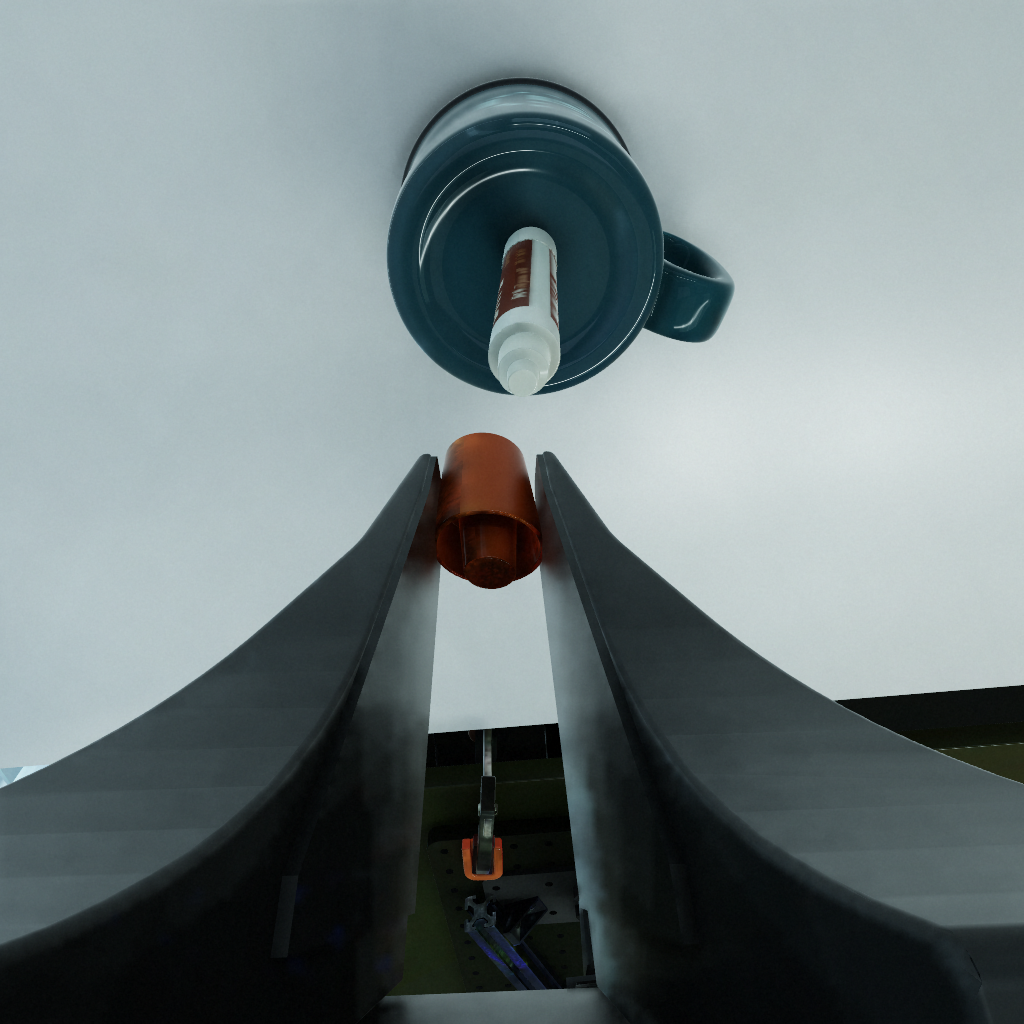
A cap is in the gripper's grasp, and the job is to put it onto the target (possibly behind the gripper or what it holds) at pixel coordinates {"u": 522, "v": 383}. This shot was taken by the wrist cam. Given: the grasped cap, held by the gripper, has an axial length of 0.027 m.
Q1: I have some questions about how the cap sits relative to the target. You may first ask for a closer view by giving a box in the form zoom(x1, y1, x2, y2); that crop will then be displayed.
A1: zoom(330, 240, 670, 580)
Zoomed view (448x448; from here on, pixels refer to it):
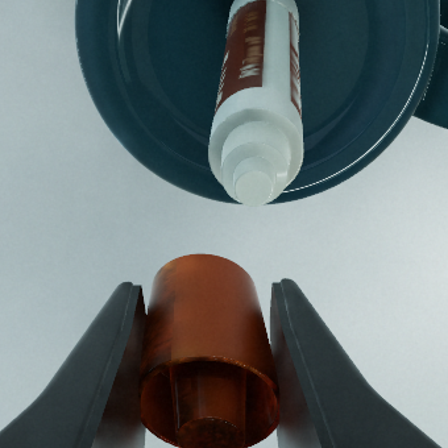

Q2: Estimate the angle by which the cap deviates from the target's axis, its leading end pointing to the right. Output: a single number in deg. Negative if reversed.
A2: 1

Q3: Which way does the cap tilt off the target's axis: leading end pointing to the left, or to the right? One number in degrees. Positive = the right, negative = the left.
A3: 1

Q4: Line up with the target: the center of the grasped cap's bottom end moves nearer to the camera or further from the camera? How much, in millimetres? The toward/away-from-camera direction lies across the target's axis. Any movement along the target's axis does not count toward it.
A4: nearer, 1.7 mm

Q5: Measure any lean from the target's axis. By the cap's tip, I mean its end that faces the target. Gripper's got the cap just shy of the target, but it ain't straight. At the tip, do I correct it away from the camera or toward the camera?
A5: Away

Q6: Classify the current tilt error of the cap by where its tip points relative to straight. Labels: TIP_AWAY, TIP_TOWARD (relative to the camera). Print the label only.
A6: TIP_TOWARD
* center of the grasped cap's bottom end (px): (204,292)
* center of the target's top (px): (254,189)
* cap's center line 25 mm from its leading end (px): (199,431)
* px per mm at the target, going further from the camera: 5.6
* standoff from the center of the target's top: 31.2 mm
